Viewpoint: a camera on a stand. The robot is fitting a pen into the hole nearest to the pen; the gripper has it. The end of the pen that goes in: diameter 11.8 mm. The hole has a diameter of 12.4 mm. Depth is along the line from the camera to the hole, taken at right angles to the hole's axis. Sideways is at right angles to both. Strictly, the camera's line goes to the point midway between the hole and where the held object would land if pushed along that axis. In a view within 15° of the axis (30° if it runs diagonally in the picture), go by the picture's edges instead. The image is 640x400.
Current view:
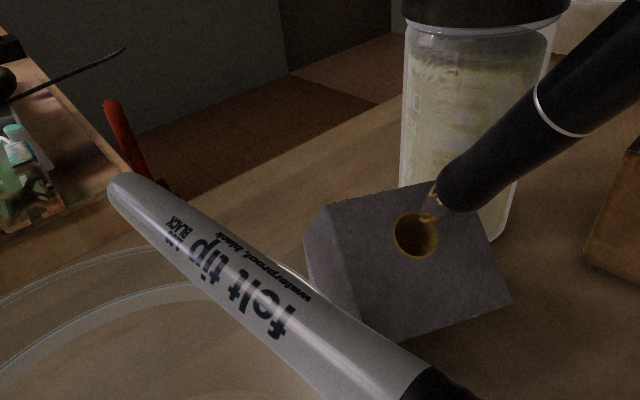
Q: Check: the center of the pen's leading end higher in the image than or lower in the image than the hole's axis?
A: Higher
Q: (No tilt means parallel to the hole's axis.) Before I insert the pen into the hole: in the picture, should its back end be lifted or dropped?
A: Dropped
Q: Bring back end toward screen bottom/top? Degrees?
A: Toward screen bottom, 3°
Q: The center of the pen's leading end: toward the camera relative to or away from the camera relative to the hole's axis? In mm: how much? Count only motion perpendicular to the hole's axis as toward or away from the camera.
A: 0.0 mm
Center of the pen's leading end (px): [423, 218]
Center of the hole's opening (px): [415, 234]
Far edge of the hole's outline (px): [432, 224]
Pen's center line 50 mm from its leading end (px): [556, 112]
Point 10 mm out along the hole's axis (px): [431, 225]
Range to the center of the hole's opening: 12.1 cm
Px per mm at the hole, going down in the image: 3.6
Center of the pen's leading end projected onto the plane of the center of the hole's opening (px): [410, 226]
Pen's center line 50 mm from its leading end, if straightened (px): [565, 130]
